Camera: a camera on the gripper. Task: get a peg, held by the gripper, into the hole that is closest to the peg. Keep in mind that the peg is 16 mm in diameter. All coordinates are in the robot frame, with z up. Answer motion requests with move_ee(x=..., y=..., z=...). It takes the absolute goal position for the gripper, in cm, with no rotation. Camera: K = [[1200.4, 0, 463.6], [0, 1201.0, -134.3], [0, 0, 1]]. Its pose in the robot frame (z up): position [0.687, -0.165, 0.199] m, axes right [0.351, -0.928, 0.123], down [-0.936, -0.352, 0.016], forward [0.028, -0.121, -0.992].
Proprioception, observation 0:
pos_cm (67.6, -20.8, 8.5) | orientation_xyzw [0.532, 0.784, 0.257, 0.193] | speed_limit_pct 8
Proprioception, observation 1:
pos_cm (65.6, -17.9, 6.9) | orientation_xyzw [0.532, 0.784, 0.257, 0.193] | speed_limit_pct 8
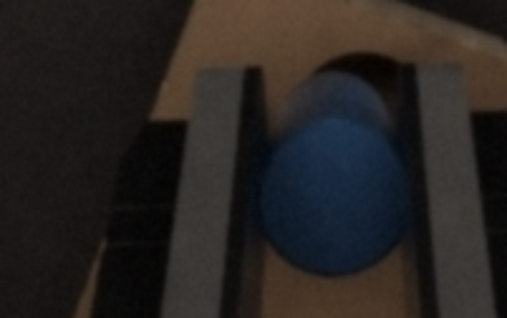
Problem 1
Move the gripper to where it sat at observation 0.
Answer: move_ee(x=67.6, y=-20.8, z=8.5)
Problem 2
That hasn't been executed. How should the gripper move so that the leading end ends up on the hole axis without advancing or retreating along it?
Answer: move_ee(x=65.8, y=-18.3, z=6.9)
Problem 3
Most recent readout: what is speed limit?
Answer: 8%
